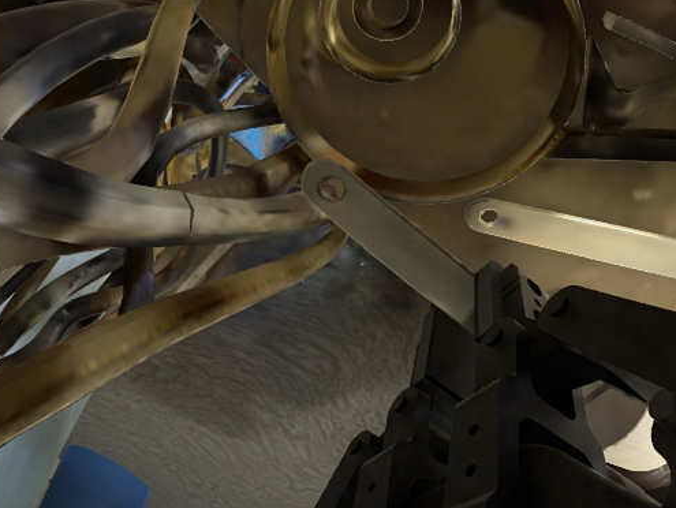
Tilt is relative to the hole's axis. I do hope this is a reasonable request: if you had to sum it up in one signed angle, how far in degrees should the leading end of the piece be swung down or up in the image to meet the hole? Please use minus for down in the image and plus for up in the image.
+5°
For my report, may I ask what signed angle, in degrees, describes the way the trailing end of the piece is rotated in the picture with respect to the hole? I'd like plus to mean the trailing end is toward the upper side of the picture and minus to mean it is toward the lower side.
+5°
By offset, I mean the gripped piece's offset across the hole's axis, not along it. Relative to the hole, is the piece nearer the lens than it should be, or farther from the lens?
Nearer
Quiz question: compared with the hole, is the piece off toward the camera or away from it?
Toward it
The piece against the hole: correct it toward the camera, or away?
away
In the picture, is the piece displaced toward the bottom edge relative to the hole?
Yes
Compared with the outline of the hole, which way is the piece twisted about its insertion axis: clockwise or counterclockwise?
It's twisted counterclockwise.
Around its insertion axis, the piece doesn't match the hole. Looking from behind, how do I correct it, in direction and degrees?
Clockwise by 9°
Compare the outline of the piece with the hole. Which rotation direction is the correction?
Clockwise
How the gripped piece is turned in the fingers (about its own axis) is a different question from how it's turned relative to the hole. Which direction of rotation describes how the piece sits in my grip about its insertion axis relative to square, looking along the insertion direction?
Counterclockwise
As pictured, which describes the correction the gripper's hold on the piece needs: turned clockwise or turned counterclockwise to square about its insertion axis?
It needs to be turned clockwise.
